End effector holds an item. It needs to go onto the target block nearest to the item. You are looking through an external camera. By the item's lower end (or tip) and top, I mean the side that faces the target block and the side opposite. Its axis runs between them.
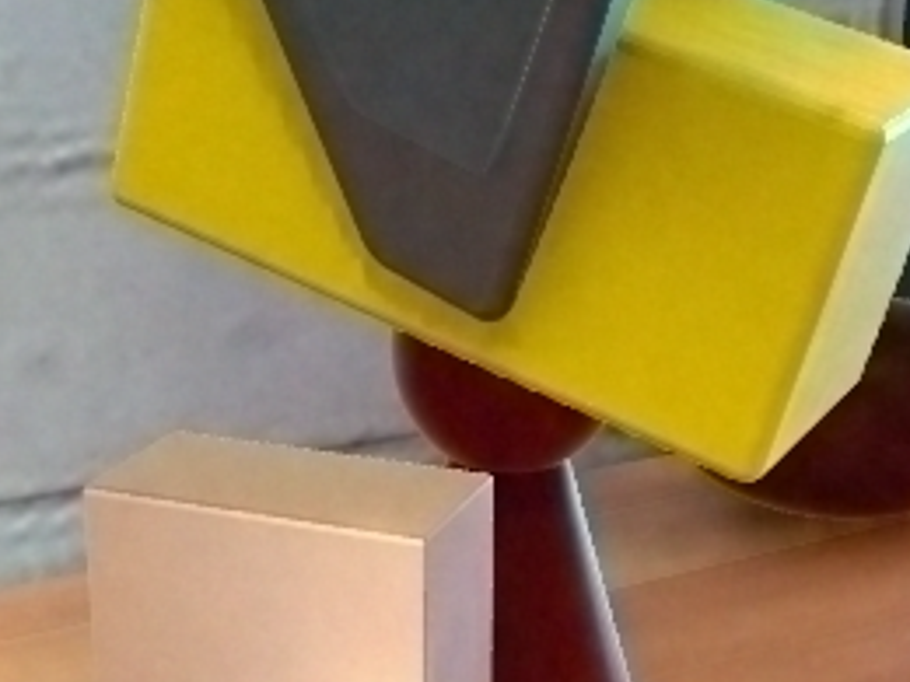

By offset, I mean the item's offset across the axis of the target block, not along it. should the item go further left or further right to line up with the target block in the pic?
further left
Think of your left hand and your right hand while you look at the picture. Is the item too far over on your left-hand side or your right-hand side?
It's too far over on the right-hand side.
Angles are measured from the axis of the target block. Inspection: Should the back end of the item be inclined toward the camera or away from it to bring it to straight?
The back end should be inclined 8° away from the camera.
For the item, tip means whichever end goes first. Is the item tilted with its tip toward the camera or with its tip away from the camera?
It's tilted 8° with its tip away from the camera.
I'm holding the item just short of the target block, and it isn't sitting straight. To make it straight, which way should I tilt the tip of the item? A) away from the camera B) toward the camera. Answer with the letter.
B
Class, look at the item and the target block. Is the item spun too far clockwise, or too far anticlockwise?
clockwise
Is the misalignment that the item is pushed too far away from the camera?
Yes
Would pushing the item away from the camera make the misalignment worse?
Yes
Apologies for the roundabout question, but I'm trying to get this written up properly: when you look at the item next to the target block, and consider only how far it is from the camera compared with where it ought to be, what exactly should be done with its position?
Move it closer to the camera
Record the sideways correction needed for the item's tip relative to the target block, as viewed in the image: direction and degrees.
Right, 14°
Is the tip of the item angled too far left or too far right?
Too far left
